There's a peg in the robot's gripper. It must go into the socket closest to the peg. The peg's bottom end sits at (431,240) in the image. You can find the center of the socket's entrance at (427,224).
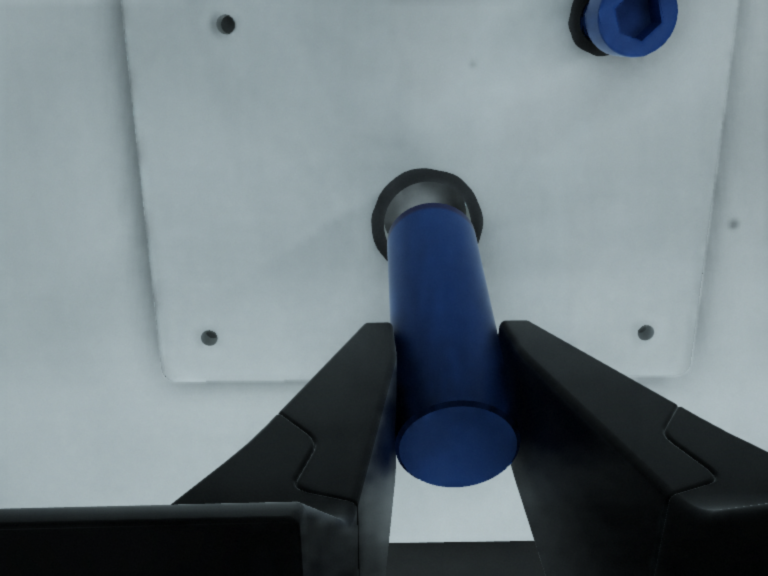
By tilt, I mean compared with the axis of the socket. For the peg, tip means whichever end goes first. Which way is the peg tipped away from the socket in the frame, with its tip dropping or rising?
rising
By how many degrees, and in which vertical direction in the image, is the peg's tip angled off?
17° up
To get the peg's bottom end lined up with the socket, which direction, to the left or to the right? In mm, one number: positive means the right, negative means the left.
0
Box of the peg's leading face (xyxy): [387, 201, 475, 276]
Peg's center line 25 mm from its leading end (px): (442,325)
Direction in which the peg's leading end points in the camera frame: [-0.02, -0.58, 0.81]
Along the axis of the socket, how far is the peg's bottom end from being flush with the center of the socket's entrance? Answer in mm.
Can't tell exactly from nearly end-on: probably 5 to 21 mm. A side view would settle it.
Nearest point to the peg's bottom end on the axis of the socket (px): (432,240)
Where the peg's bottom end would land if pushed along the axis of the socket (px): (426,224)
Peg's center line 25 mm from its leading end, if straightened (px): (443,282)
